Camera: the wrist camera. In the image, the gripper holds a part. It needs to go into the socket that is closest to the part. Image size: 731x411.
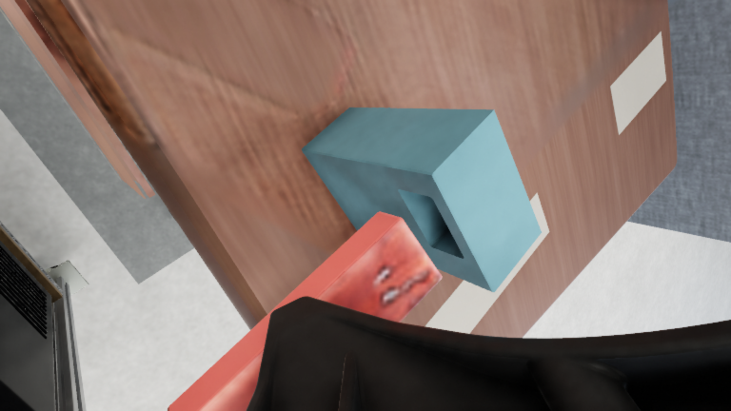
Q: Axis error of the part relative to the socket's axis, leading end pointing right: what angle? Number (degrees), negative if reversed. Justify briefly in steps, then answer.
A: Leading end at (411, 243)
20 mm back along its center line: (369, 285)
If it were straight, that would be at (371, 286)
The difference has a component of 3.0 px left
At about 3.16 px/mm, that's 3.0 / 3.16 = 0.9 mm
Its rear end leans asin(0.9 / 20) = 3° that way, so its leading end points right
Final answer: 3
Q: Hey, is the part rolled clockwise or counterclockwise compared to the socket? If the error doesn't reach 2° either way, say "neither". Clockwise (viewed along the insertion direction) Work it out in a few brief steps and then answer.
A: Across its leading end, its midline runs from (390, 212) to (431, 271)
Matched to the socket, that would run from (393, 213) to (428, 270)
So it's rolled about 8° counterclockwise
Final answer: counterclockwise
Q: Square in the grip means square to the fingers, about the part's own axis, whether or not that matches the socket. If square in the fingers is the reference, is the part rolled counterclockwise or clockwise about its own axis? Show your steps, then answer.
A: Across its leading end, its midline runs from (390, 212) to (431, 271)
Square in the fingers, that would run from (395, 214) to (427, 269)
So it's rolled about 11° counterclockwise
Final answer: counterclockwise
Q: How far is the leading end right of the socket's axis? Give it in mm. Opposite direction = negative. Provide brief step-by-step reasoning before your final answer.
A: Leading end at (411, 243), socket at (431, 224)
Gap along the axis ≈ 8.9 mm
Pushed straight in, it lands at (428, 225)
Its miss has a component of 1.5 px left
Scale that way ≈ 2.99 px/mm
Offset = 1.5 / 2.99 = 0.5 mm
Final answer: -0.5
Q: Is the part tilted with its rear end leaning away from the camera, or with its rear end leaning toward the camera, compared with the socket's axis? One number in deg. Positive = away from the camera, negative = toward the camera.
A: 3
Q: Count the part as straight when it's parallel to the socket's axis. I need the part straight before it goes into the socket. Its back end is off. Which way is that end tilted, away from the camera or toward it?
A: Away from the camera.
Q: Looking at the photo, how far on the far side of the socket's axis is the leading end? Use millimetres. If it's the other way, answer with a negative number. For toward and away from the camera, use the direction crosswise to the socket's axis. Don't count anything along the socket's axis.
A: 1.9
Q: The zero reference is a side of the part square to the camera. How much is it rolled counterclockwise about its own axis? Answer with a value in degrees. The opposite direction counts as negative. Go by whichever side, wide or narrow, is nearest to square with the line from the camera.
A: -31
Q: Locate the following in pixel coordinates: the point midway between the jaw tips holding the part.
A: (314, 330)
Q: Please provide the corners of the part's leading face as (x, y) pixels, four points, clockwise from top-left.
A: (378, 209), (403, 215), (445, 277), (419, 266)
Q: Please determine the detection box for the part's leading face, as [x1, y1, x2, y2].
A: [378, 209, 445, 277]
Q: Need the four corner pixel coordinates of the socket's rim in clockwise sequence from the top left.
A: (396, 188), (431, 197), (465, 259), (430, 246)
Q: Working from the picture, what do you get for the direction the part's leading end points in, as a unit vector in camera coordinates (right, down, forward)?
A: [0.71, -0.65, 0.27]
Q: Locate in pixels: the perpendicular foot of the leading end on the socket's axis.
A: (414, 242)
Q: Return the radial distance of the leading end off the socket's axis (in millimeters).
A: 2.0 mm
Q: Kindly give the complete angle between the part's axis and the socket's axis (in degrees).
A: 4°
